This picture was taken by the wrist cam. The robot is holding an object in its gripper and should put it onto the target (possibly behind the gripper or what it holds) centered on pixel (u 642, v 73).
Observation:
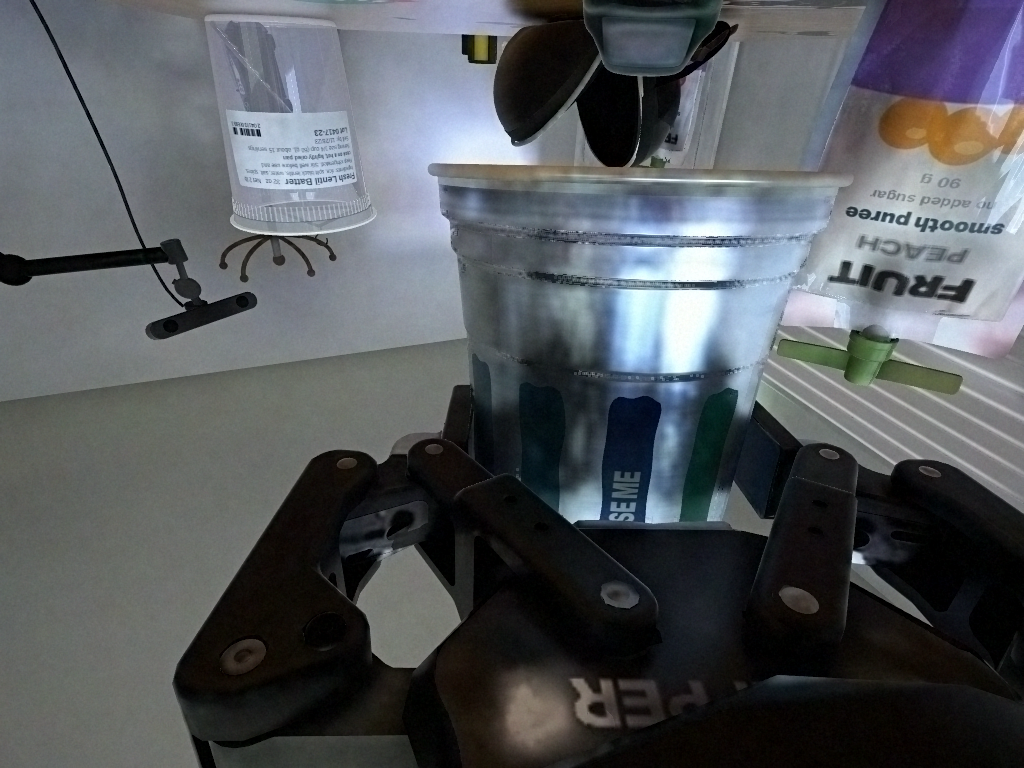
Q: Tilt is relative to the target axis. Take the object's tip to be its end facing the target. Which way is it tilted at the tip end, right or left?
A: left
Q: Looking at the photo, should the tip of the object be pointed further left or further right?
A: It should be pointed further right.
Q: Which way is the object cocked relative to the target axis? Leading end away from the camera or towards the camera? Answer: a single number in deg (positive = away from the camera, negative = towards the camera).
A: 9.0
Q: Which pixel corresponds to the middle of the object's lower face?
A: [626, 167]
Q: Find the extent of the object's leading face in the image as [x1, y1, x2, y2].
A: [428, 161, 855, 172]
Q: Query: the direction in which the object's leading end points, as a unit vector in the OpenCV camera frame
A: [0.02, -0.92, -0.38]
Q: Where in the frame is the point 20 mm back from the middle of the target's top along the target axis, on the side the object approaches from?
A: [630, 166]
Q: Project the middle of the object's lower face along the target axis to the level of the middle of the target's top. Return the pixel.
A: [639, 74]
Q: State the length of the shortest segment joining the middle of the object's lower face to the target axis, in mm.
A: 4.7
